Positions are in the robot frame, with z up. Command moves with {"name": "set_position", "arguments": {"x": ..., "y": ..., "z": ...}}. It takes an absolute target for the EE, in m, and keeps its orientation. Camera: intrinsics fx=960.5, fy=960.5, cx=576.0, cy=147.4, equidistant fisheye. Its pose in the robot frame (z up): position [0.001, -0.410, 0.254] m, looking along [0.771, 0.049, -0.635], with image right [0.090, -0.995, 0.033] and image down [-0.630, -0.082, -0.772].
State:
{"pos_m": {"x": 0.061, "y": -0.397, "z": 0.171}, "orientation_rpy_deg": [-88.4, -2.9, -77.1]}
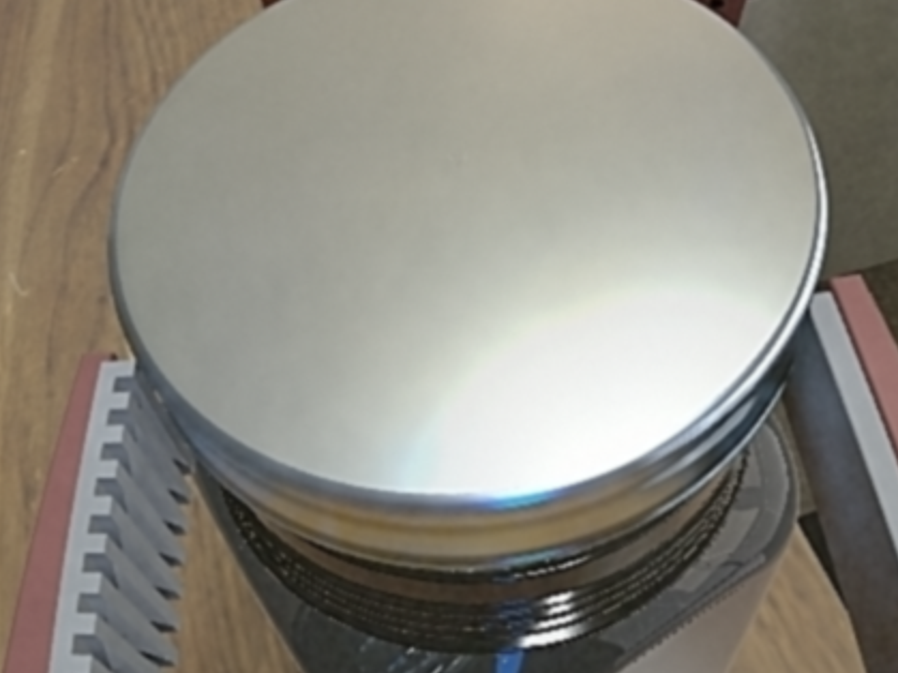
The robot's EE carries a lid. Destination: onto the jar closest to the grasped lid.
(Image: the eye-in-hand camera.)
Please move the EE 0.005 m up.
{"name": "set_position", "arguments": {"x": 0.061, "y": -0.397, "z": 0.176}}
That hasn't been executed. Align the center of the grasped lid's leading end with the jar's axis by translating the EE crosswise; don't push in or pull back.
{"name": "set_position", "arguments": {"x": 0.061, "y": -0.397, "z": 0.171}}
